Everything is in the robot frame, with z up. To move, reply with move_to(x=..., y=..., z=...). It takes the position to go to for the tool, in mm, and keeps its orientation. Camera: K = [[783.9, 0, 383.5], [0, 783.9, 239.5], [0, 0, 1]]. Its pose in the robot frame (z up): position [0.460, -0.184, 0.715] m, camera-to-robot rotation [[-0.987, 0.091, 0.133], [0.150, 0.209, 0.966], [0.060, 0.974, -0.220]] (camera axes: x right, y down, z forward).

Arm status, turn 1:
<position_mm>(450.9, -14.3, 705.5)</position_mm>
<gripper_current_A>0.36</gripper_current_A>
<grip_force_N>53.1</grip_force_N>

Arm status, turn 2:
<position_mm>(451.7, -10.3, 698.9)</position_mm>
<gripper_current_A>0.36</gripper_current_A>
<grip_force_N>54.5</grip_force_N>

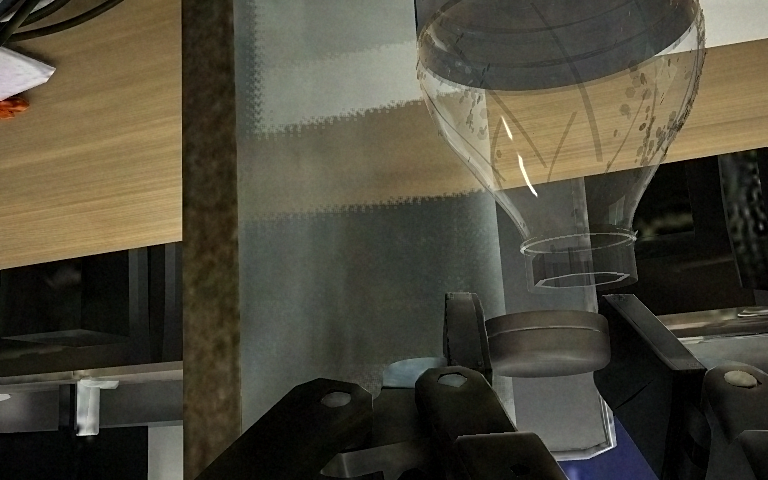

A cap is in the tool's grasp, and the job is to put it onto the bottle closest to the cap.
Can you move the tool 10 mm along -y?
move_to(x=451.7, y=-20.3, z=698.9)
